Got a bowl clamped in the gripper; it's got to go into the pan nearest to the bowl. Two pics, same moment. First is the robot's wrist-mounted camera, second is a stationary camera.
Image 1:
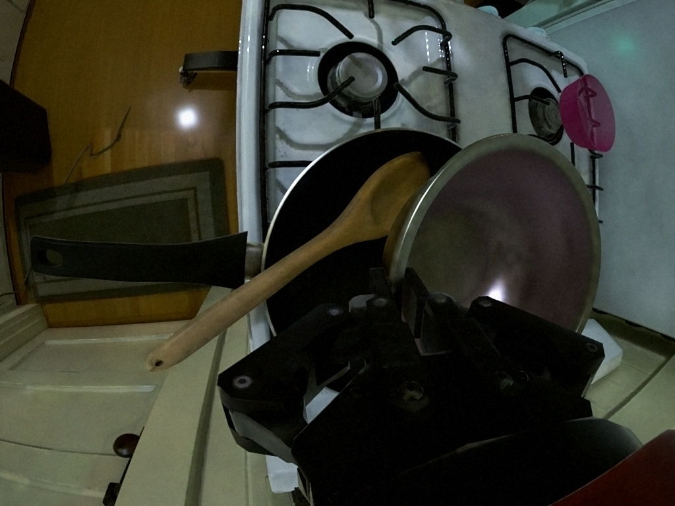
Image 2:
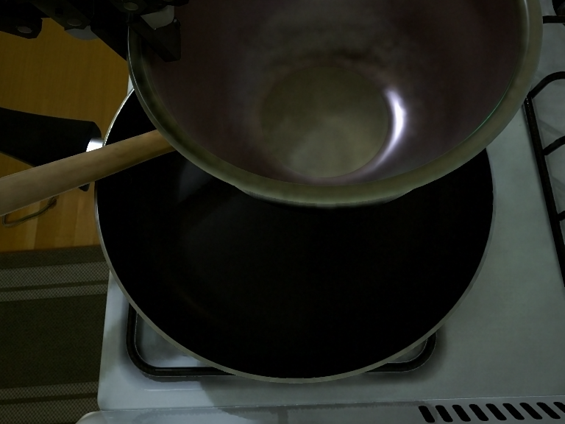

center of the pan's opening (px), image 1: [411, 275]
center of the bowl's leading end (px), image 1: [449, 260]
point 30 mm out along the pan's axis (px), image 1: [428, 283]
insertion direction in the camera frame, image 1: [-0.25, -0.16, 0.96]
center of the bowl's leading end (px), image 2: [323, 120]
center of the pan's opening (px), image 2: [294, 171]
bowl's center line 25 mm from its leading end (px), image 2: [324, 96]
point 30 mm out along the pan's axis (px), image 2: [295, 151]
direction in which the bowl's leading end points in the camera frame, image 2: [0.07, 0.34, 0.94]
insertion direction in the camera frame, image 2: [0.02, 0.33, 0.94]
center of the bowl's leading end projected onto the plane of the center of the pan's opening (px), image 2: [320, 146]
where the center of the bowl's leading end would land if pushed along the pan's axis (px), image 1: [429, 254]
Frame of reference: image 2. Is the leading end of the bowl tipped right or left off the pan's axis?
right
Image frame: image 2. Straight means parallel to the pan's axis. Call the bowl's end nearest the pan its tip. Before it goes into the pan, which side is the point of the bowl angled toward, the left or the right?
It's angled toward the right.
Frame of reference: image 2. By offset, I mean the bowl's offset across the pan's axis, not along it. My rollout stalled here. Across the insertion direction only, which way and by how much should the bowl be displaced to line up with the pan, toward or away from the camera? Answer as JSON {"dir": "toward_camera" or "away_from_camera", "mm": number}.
{"dir": "toward_camera", "mm": 20}
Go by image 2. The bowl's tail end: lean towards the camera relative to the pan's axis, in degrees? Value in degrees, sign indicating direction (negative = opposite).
-1
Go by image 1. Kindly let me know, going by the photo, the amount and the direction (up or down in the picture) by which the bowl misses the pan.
Up, 24 mm
